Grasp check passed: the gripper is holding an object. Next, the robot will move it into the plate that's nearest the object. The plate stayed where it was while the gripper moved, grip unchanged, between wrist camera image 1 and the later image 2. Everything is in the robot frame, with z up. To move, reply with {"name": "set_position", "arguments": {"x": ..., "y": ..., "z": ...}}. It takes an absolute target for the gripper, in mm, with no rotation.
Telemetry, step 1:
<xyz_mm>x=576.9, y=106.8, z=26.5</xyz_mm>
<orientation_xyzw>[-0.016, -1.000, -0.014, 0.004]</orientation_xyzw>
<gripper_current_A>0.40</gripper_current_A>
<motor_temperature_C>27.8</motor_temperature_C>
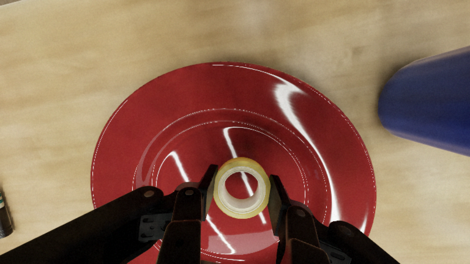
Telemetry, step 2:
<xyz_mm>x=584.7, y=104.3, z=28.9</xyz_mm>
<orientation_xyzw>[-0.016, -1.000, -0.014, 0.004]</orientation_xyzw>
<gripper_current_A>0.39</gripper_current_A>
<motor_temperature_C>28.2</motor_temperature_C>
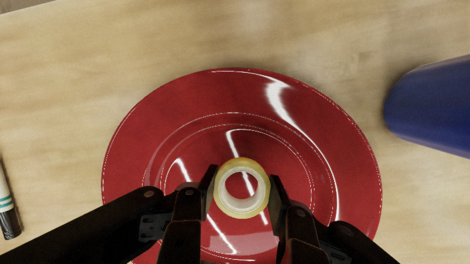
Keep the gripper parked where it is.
{"name": "set_position", "arguments": {"x": 584.7, "y": 104.3, "z": 28.9}}
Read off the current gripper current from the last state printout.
0.39 A
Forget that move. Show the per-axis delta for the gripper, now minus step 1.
x=7.8, y=-2.5, z=2.4
